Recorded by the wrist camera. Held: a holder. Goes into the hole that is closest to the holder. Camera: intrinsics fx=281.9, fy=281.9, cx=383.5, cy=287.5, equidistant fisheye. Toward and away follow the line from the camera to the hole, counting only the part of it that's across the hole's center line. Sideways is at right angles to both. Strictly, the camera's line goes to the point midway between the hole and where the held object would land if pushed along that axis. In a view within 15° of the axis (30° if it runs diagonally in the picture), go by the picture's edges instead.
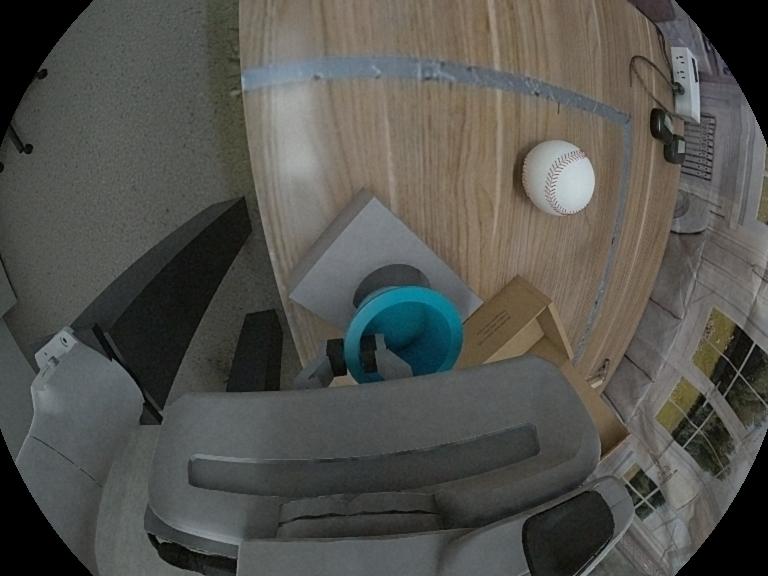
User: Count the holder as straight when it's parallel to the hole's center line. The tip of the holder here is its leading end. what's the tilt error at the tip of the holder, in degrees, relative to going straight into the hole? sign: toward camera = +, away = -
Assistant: -13°
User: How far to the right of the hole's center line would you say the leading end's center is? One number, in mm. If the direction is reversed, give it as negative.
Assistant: -8.3
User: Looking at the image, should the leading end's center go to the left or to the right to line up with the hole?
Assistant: right
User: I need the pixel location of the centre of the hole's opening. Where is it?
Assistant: x=393, y=301
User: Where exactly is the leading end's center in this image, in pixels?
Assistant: x=391, y=321
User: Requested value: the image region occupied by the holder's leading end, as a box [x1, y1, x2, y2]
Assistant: [354, 286, 426, 354]
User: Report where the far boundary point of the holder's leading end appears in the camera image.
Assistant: x=405, y=349
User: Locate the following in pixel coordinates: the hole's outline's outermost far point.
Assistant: x=406, y=329
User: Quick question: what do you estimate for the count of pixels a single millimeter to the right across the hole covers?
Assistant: 1.3
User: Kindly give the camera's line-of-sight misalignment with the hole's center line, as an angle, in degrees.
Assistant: 35°
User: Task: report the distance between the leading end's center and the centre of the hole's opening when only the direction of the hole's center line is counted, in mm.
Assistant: 19.5 mm
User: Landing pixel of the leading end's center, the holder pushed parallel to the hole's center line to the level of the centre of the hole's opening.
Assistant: x=384, y=307
